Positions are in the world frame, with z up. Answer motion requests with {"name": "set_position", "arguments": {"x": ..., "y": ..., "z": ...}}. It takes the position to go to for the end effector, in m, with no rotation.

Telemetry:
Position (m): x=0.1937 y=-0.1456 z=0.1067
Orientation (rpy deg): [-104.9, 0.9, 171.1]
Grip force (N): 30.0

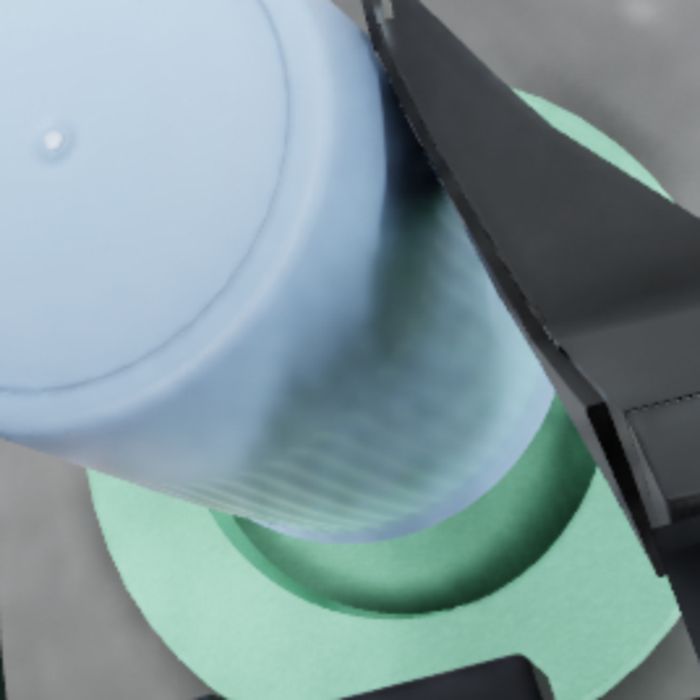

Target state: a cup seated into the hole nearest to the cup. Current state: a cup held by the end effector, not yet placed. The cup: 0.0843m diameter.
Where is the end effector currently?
x=0.1937 y=-0.1456 z=0.1067

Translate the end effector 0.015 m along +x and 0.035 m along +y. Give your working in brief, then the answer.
Now at x=0.1937 y=-0.1456 z=0.1067
Move by x=0.0150 y=0.0350 z=0.0000
x: 0.1937 + 0.0150 = 0.2087
y: -0.1456 + 0.0350 = -0.1106
z: 0.1067 + 0.0000 = 0.1067
Final answer: {"name": "set_position", "arguments": {"x": 0.2087, "y": -0.1106, "z": 0.1067}}
